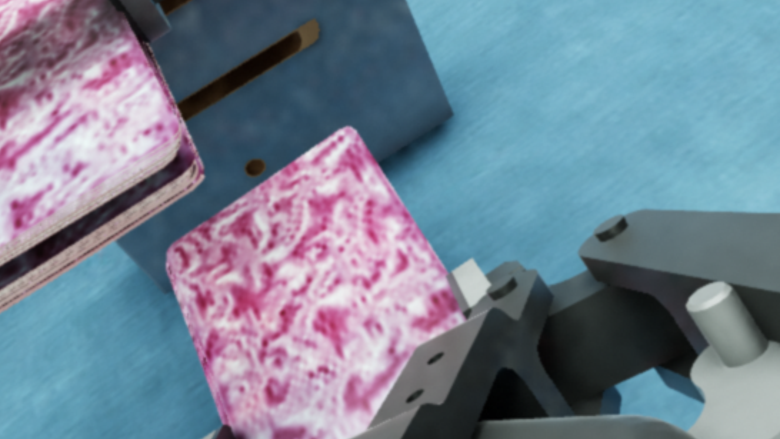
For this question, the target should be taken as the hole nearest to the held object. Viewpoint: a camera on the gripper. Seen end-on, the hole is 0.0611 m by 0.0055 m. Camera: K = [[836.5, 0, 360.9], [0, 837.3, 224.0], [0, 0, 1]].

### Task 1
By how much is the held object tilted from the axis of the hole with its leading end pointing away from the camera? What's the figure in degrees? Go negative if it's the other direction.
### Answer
-10
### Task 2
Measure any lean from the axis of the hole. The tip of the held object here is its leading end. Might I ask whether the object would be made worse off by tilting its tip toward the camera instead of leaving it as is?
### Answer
Yes
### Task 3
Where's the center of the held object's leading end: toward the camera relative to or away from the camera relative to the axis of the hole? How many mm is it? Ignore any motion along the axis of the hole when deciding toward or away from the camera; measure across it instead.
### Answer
10 mm away
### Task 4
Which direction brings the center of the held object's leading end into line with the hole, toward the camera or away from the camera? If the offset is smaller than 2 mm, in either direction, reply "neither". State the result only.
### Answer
Toward
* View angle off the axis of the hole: 31°
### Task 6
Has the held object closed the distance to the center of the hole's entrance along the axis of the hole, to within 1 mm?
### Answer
No
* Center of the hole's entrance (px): (206, 97)
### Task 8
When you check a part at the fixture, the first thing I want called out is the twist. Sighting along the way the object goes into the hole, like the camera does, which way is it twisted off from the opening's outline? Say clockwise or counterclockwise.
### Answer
counterclockwise
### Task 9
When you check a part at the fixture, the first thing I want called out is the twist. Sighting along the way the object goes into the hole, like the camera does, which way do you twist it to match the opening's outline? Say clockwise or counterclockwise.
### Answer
clockwise
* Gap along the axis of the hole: 34 mm
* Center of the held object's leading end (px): (255, 191)
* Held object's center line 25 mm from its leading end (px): (290, 263)
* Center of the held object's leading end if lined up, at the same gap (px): (240, 163)
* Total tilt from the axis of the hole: 10°
